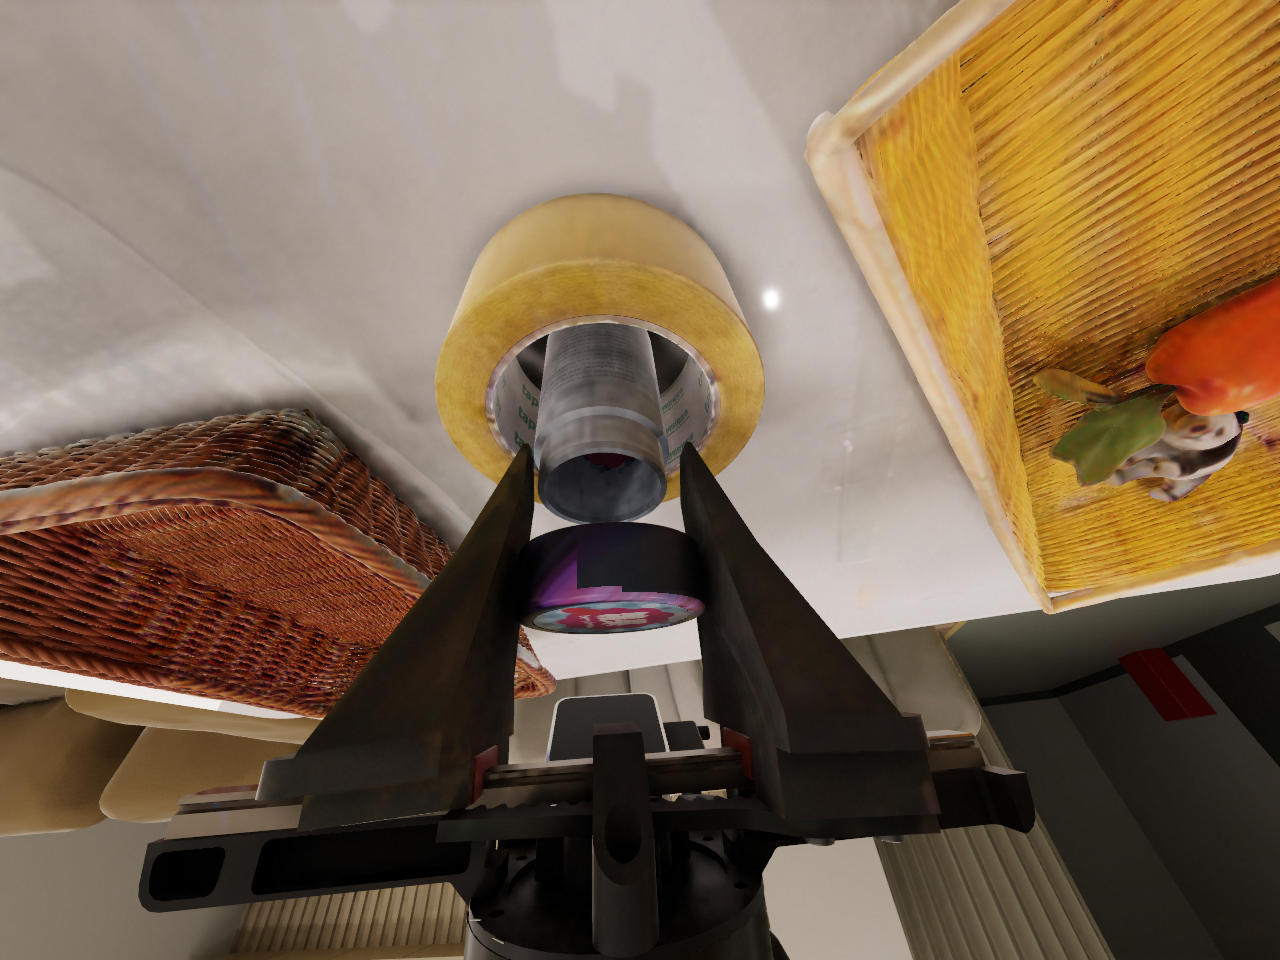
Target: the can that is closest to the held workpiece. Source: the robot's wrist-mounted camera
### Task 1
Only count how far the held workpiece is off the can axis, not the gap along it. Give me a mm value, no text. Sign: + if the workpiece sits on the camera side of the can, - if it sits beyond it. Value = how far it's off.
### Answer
-1

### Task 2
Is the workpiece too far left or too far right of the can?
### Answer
right

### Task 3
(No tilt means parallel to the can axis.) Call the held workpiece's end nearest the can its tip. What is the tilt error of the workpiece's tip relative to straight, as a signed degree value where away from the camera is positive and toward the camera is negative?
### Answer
-10°

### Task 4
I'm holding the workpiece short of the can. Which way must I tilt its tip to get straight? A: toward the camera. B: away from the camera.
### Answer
B

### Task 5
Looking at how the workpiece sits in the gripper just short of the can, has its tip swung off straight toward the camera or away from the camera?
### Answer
Its tip has swung 10° toward the camera.
